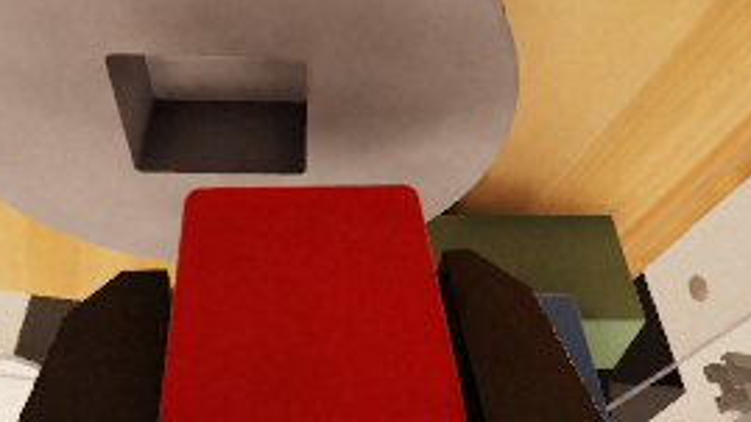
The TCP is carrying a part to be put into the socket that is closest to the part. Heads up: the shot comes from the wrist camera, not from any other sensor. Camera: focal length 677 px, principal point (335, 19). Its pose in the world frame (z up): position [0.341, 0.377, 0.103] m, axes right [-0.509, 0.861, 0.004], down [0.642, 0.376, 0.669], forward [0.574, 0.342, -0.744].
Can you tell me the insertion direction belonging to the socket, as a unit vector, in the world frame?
[0.00, 0.00, -1.00]

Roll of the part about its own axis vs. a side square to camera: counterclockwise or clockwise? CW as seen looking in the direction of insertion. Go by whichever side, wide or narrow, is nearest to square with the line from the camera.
Clockwise

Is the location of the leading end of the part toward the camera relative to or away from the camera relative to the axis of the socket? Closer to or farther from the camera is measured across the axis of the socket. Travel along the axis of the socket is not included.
Toward

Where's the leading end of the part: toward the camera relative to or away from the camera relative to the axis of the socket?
Toward

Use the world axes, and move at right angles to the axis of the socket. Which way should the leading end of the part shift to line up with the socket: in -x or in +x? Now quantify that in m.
+x, 0.0080 m

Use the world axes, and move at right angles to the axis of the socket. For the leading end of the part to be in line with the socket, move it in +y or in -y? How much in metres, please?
-y, 0.0128 m

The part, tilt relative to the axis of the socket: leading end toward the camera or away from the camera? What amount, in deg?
Away, 2°

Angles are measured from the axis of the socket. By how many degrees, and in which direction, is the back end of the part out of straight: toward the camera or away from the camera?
2°, toward the camera

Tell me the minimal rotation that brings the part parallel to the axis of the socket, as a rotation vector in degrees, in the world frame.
[2, 3, 0]

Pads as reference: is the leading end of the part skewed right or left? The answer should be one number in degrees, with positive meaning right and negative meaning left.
0

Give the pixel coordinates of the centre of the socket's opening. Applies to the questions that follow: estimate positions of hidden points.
(214, 119)

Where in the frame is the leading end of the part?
(299, 244)

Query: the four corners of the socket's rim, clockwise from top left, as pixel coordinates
(102, 53), (307, 57), (306, 175), (135, 172)

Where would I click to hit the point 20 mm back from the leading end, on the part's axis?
(304, 396)

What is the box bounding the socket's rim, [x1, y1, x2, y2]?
[102, 53, 307, 175]

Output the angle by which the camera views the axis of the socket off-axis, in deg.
51°

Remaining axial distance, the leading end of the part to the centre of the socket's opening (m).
0.0229 m

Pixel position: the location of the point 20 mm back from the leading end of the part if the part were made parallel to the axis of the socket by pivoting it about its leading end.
(294, 398)

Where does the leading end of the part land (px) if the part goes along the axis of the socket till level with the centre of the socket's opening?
(304, 118)
